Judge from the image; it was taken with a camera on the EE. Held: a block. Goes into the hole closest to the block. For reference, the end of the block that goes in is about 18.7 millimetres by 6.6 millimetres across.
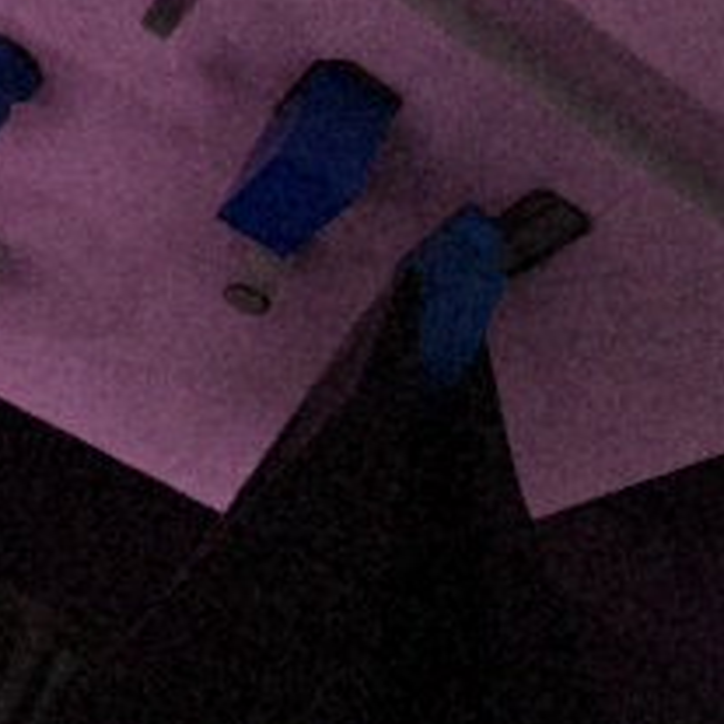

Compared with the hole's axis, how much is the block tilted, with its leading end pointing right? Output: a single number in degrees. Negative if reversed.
-1
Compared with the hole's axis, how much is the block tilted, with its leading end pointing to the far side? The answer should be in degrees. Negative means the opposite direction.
8
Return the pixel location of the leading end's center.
(449, 242)
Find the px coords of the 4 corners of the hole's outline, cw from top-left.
(466, 247), (544, 193), (587, 223), (507, 273)
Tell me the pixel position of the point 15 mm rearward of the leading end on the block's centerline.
(428, 319)
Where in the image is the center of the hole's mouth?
(525, 235)
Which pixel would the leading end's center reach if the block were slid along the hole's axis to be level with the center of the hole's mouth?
(456, 216)
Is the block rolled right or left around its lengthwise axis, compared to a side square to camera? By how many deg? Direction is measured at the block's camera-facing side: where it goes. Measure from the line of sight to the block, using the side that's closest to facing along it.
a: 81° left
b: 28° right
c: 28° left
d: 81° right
b
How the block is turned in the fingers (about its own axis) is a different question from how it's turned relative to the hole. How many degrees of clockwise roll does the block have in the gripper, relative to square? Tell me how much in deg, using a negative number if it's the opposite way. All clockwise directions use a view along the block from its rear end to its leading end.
1
